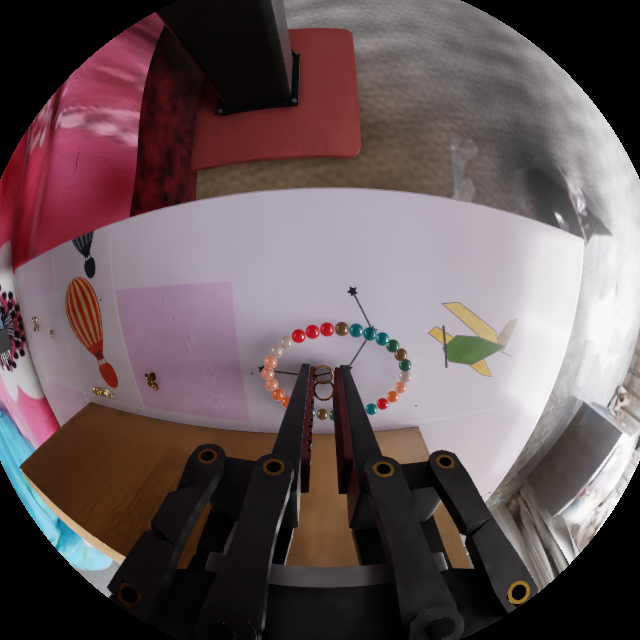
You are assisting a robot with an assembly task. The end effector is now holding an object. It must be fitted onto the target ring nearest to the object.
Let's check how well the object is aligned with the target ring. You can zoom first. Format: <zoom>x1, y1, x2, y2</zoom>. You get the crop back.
<zoom>260, 340, 360, 440</zoom>
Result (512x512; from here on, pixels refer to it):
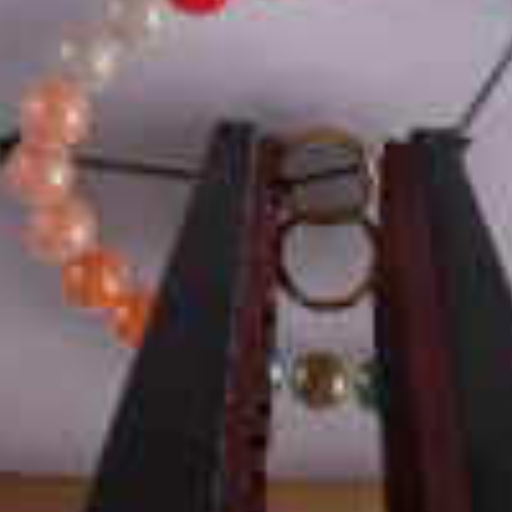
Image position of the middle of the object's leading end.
[324, 255]
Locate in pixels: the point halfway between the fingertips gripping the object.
[329, 229]
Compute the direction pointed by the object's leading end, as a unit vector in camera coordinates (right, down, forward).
[-0.01, 0.10, 0.99]
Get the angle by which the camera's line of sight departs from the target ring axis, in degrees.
29.7
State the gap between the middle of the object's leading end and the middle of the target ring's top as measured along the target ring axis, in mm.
4.9
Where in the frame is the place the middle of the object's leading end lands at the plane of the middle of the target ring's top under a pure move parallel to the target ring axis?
[323, 233]
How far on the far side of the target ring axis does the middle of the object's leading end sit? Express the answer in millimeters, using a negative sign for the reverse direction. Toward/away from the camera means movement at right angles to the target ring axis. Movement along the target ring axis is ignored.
+6.5
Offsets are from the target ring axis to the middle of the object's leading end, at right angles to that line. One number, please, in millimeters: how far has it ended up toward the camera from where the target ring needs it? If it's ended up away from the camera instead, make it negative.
-6.5 mm
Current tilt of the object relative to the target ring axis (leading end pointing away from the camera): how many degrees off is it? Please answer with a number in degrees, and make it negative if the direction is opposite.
+22.1
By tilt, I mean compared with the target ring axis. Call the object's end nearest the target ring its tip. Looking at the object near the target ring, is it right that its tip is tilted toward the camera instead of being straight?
No
